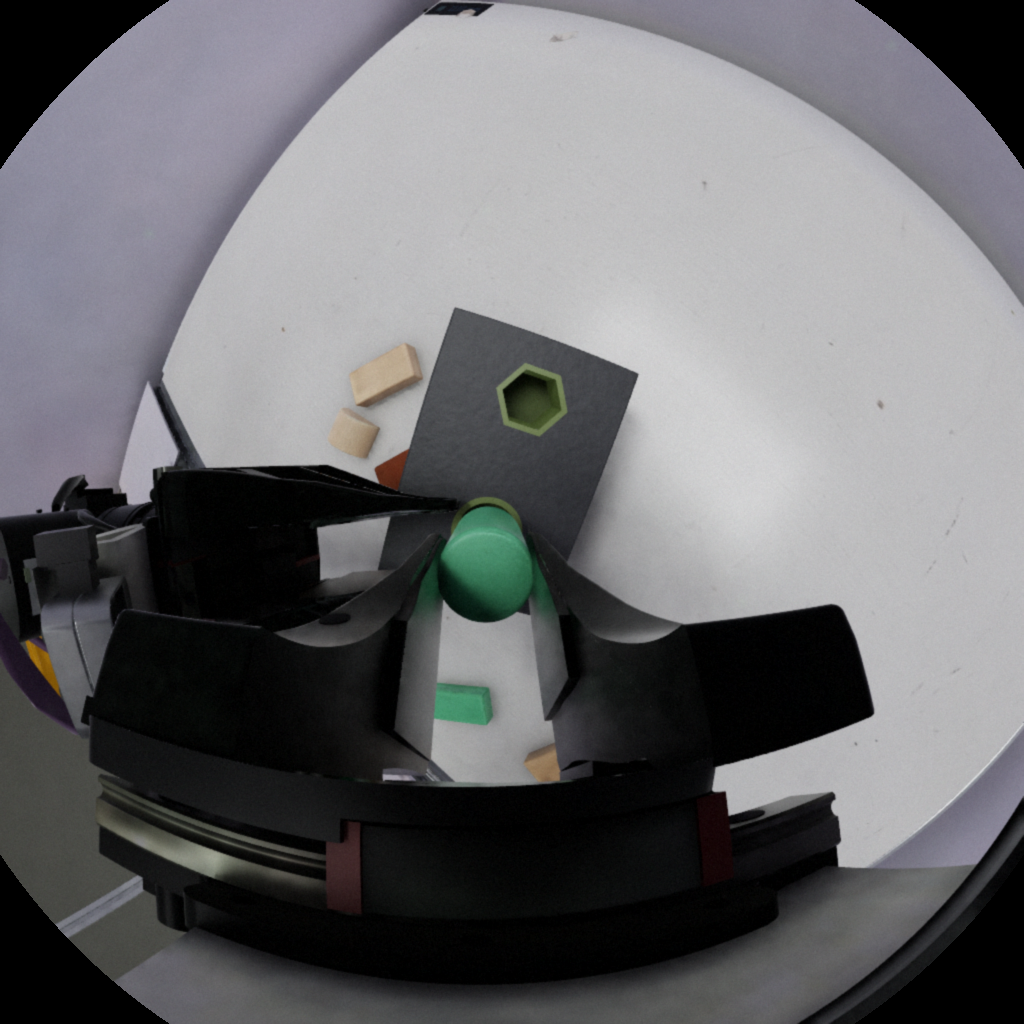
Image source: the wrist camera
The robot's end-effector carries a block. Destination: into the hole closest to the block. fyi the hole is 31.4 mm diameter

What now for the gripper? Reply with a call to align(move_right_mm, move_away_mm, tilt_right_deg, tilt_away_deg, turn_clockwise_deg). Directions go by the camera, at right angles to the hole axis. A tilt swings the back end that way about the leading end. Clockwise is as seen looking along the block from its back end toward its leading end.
align(-0.4, 8.0, 1, 10, 0)
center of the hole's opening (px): (486, 531)
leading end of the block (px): (487, 540)
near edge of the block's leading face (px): (487, 506)
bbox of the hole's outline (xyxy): [457, 503, 516, 559]
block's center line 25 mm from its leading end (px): (487, 552)
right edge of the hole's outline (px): (516, 531)
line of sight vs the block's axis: 10°
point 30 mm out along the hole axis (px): (486, 553)
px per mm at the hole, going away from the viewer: 1.8
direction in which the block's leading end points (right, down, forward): [-0.05, -0.11, 0.99]
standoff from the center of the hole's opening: 33.7 mm
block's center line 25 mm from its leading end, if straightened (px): (487, 563)
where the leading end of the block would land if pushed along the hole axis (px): (487, 517)
